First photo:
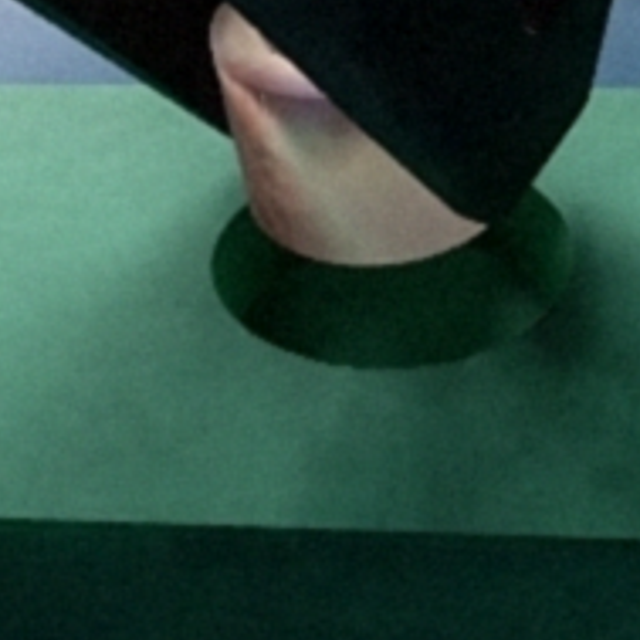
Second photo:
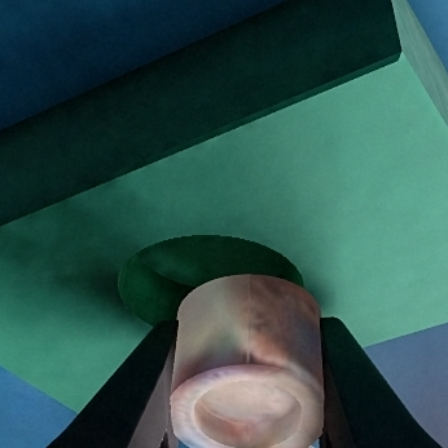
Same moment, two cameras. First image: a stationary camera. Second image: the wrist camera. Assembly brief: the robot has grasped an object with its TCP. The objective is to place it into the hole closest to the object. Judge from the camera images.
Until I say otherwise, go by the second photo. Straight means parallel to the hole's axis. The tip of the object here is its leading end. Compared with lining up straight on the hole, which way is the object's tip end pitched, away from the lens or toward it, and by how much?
Away from the lens, 5°
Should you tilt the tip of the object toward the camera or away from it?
toward
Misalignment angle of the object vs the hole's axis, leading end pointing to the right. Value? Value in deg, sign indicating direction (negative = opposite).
0
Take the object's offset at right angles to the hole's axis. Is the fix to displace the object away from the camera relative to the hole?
No
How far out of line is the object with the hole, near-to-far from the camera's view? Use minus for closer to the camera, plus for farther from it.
+5.6 mm
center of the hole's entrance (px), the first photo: (395, 247)
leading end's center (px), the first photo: (382, 177)
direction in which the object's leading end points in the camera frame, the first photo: [0.08, 0.72, 0.69]
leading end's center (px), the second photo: (249, 320)
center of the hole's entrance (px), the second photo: (211, 291)
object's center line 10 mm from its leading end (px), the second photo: (247, 382)
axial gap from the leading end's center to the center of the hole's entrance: 1.1 mm
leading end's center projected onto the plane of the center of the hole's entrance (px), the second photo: (250, 313)
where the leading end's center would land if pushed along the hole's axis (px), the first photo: (383, 189)
